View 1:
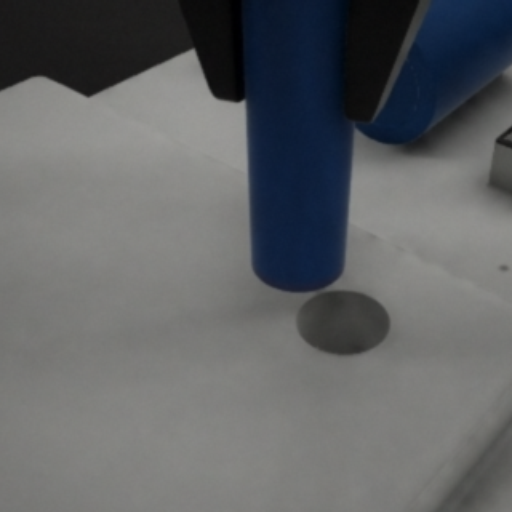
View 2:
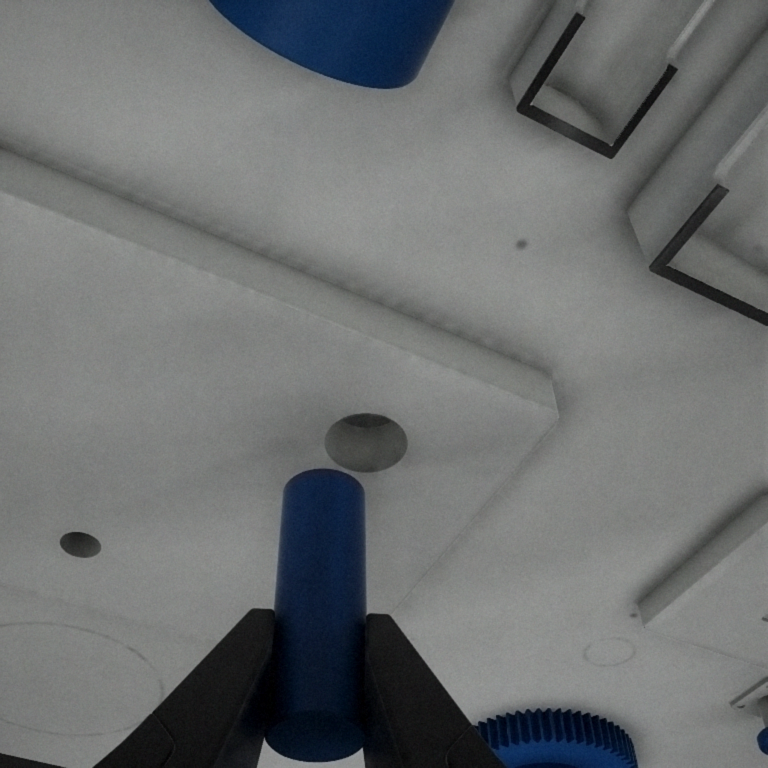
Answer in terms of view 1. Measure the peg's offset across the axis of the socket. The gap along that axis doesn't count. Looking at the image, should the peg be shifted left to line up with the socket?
No
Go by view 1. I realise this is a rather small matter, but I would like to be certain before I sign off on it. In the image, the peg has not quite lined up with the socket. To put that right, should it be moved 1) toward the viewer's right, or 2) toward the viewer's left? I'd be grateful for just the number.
1
